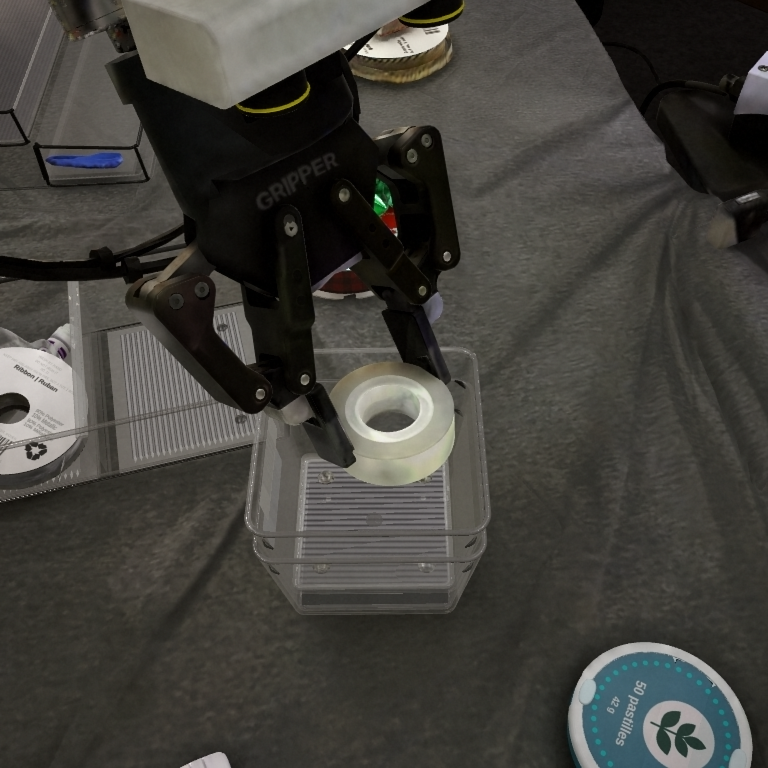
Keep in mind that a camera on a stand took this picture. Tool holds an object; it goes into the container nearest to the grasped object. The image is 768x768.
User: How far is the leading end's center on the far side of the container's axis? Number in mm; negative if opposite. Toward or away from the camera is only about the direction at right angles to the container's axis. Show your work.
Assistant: Leading end at [392, 435], container at [368, 433]
Gap along the axis ≈ 2.1 mm
Pushed straight in, it lands at [392, 438]
Its miss has a component of 6.0 px towards the camera
Scale that way ≈ 1.86 px/mm
Offset = 6.0 / 1.86 = 3.2 mm
Final answer: -3.2
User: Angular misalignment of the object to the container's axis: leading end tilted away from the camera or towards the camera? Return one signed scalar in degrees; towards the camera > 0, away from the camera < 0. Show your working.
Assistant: If it were straight, the object would be seen about 36° from end-on
It's seen about 39° from end-on
Its rear end leans 39 - 36 = 3° away from the camera, so its leading end points towards the camera
Final answer: 3
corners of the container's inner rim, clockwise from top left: [268, 352], [472, 349], [487, 528], [247, 531]
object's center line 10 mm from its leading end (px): [390, 420]
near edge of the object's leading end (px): [394, 486]
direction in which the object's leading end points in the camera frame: [0.06, 0.67, 0.74]
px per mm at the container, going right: 2.3
